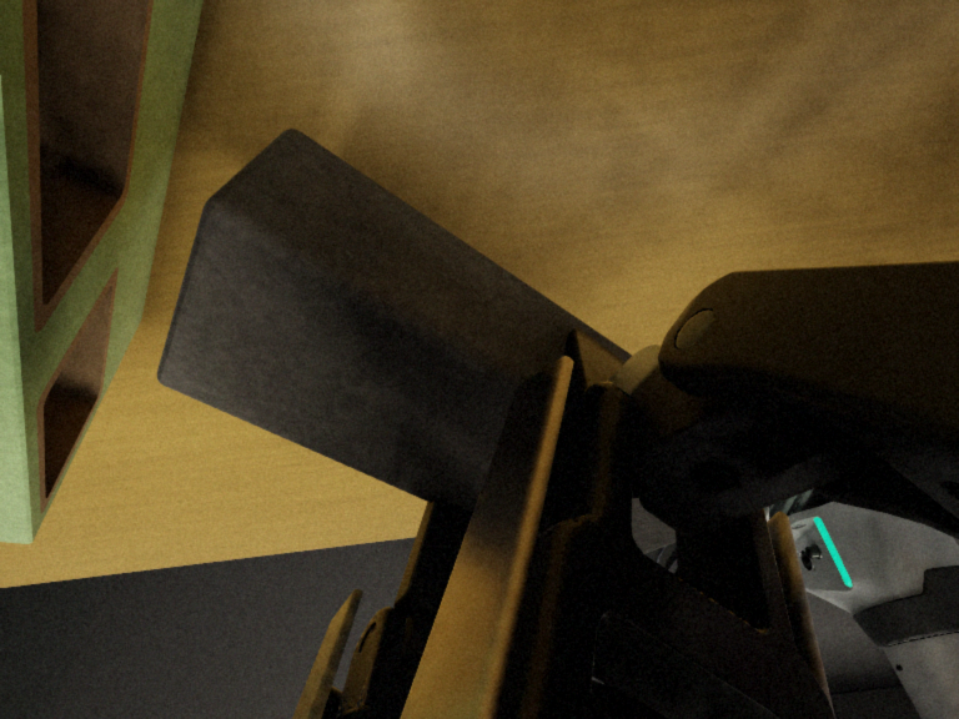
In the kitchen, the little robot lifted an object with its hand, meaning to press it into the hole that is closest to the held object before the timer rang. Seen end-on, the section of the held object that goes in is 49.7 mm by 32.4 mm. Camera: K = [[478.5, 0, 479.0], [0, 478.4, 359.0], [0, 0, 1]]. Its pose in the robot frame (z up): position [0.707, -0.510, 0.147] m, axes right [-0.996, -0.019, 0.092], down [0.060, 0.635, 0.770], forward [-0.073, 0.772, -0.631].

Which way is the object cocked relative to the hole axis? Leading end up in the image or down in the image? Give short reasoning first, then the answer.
Leading end at (216,257)
50 mm back along its center line: (437,375)
If it were straight, that would be at (442,339)
The difference has a component of 32.6 px down in the image
At about 4.24 px/mm, that's 32.6 / 4.24 = 7.7 mm
Its rear end leans asin(7.7 / 50) = 9° that way, so its leading end points up in the image
Answer: up
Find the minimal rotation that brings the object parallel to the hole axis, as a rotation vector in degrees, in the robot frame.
[-7, -11, 1]
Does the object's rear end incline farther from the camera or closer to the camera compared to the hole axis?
closer
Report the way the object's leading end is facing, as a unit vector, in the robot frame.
[0.81, -0.54, -0.22]
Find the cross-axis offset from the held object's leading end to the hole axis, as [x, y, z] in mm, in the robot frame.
[-11.7, -18.3, 4.6]
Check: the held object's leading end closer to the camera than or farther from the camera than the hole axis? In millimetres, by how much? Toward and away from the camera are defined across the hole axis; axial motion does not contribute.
farther, 17.3 mm
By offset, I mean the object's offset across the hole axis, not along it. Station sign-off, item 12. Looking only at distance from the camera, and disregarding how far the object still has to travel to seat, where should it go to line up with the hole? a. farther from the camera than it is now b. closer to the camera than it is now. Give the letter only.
b
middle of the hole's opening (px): (97,117)
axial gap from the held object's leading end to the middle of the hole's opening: 18.5 mm
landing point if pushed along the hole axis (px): (99,215)
